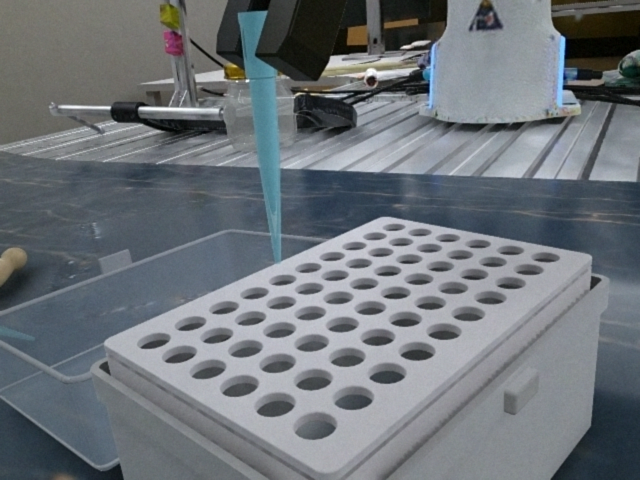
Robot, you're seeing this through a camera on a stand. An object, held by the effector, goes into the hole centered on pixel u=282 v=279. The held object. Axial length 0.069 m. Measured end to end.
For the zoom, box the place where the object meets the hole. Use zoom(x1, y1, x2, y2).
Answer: zoom(230, 160, 380, 310)
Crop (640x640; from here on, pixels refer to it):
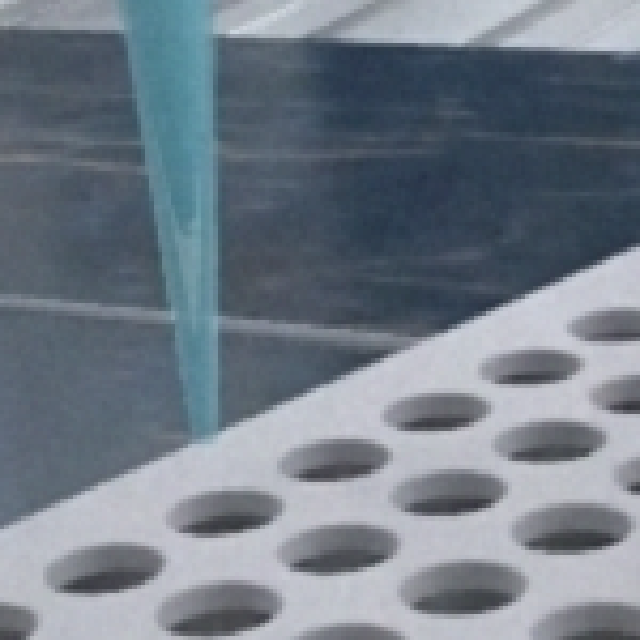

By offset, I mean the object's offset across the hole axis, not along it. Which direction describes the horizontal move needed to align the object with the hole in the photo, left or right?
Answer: Right

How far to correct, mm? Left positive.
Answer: -1 mm

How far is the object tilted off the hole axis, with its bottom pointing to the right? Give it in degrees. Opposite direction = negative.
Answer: -1

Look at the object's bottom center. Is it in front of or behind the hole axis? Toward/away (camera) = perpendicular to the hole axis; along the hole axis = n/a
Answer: behind

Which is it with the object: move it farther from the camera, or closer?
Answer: Move it closer to the camera, 8 mm.

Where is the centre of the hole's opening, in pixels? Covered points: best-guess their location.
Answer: [224, 511]

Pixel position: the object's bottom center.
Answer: [205, 440]

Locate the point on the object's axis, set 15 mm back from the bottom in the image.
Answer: [186, 232]

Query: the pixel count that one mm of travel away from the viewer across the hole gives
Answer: 5.9

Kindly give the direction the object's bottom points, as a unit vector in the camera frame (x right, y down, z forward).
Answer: [0.06, 0.94, 0.33]

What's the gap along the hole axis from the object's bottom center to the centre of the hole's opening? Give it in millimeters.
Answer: 2 mm

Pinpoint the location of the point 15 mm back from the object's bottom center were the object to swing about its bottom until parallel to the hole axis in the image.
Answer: [181, 232]

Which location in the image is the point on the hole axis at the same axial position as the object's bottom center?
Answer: [220, 480]

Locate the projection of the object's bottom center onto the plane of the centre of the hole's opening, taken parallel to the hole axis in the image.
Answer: [208, 469]
